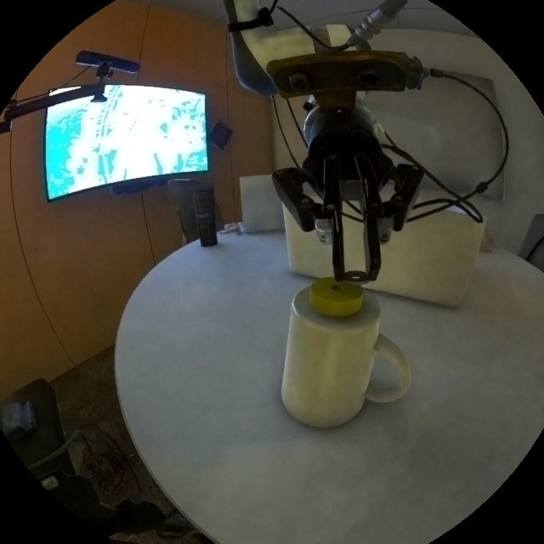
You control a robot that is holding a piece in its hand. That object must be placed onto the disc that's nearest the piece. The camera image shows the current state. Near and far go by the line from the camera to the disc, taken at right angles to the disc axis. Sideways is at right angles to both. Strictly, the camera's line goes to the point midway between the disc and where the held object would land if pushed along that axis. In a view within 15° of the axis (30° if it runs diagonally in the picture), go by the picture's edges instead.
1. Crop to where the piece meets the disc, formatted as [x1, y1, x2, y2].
[290, 230, 430, 370]
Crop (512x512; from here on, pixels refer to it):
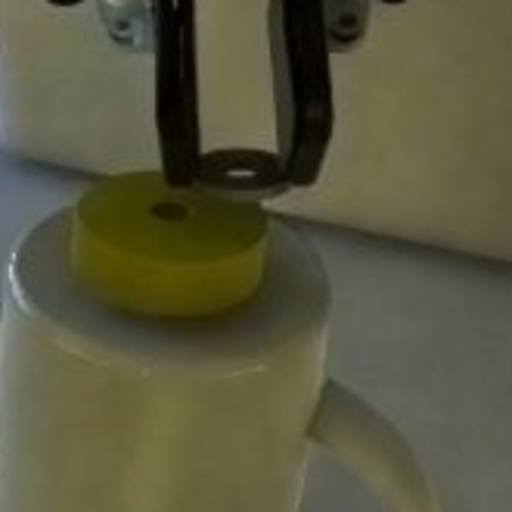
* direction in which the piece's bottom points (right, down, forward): [0.12, 0.93, 0.35]
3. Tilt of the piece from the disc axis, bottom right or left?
right
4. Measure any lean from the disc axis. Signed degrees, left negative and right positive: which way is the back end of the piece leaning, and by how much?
-5°
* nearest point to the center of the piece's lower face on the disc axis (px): (175, 168)
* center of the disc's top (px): (172, 210)
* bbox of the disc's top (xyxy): [73, 168, 269, 262]
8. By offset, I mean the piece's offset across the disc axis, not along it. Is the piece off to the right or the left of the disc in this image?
The right
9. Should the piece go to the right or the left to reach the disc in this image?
The left
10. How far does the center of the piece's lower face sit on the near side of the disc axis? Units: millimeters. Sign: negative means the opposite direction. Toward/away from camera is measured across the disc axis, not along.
1.5
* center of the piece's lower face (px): (240, 178)
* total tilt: 5°
